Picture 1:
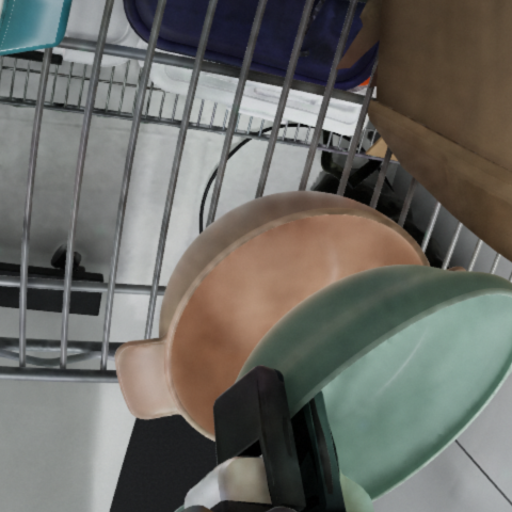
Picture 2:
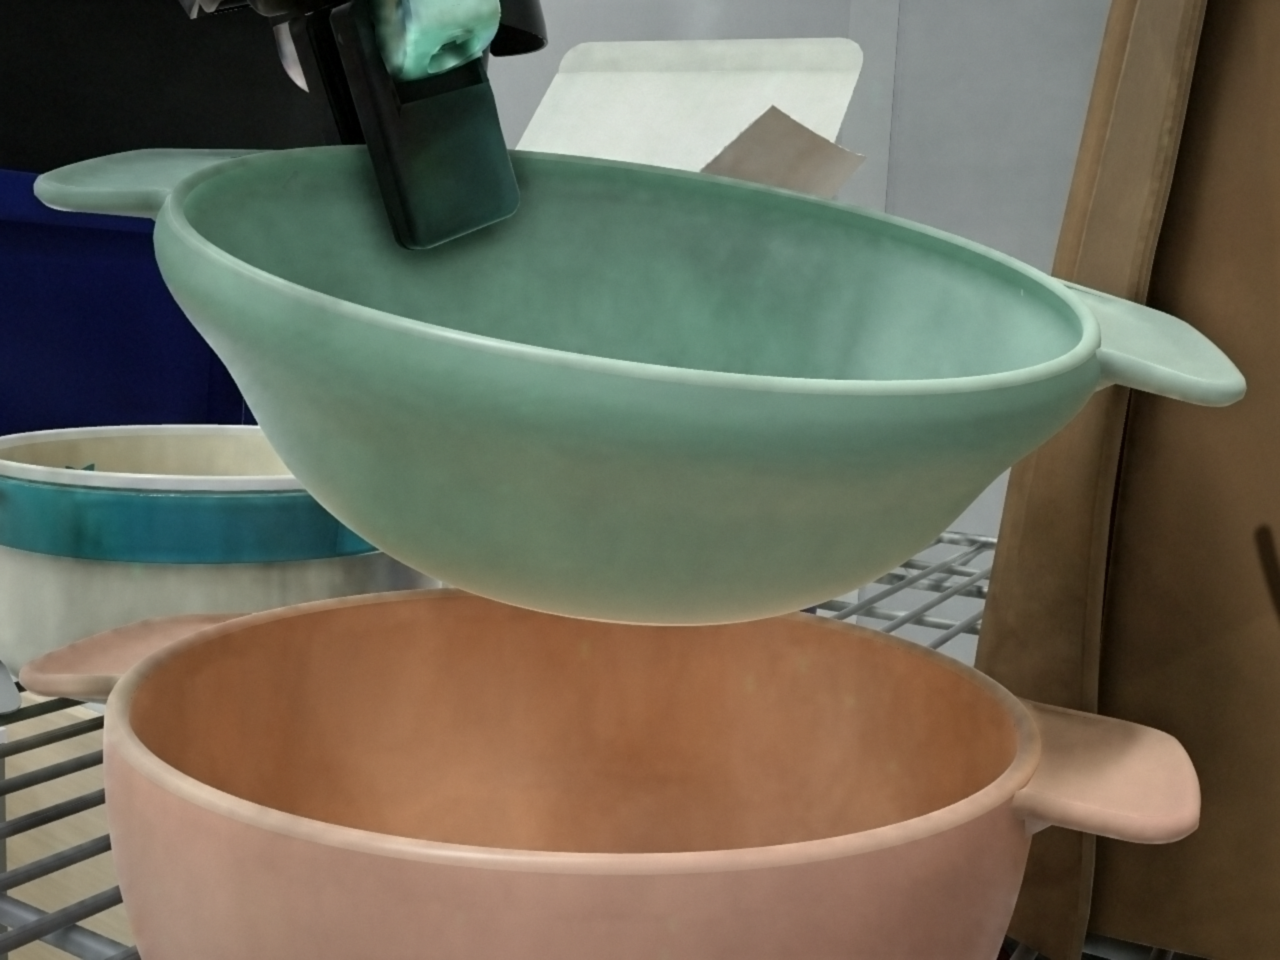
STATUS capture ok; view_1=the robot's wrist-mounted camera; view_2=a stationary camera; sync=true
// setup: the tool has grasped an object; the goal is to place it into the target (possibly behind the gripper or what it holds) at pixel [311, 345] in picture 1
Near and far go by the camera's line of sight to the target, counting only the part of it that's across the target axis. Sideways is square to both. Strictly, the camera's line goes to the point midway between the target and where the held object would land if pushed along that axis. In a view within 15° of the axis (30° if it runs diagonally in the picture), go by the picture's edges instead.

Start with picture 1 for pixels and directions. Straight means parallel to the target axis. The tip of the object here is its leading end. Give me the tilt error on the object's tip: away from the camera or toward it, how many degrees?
Toward the camera, 15.5°
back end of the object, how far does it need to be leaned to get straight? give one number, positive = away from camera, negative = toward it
-15.5°
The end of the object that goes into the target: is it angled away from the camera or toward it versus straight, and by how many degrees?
Toward the camera, 15.5°
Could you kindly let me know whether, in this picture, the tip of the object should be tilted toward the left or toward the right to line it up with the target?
The tip should be tilted toward the right.
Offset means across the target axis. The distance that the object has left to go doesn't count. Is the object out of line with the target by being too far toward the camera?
Yes
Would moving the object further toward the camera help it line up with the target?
No
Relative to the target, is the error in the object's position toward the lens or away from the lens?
Toward the lens
